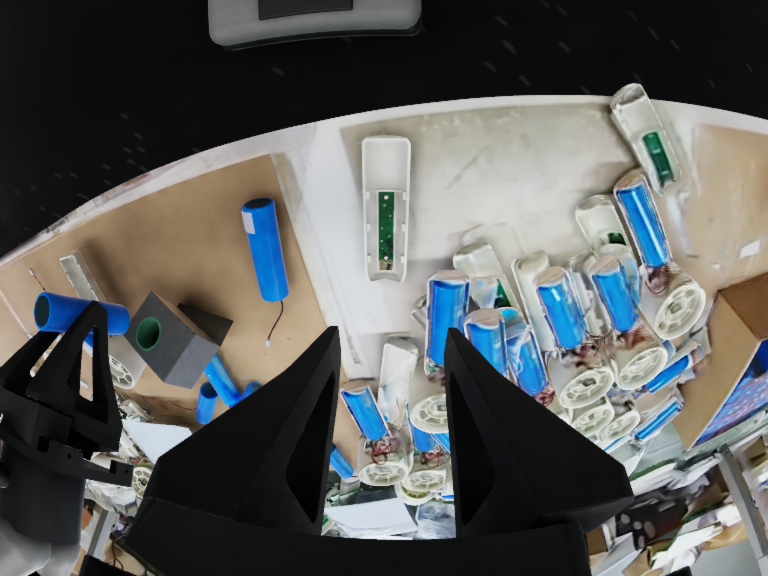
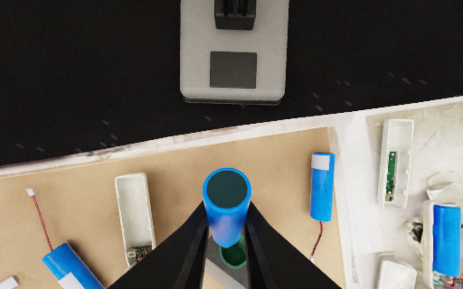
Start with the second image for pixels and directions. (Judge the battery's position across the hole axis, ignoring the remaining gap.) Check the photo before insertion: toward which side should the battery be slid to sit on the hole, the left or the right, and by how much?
The right, 7.7 mm
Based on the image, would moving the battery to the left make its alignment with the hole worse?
Yes
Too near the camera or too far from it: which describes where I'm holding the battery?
Too far from it.
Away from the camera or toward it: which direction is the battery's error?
Away from the camera.
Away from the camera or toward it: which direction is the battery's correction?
Toward the camera.
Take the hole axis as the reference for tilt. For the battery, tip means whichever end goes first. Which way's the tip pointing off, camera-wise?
Away from the camera.
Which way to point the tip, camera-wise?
Toward the camera.
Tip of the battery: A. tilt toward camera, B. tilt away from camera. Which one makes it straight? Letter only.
A
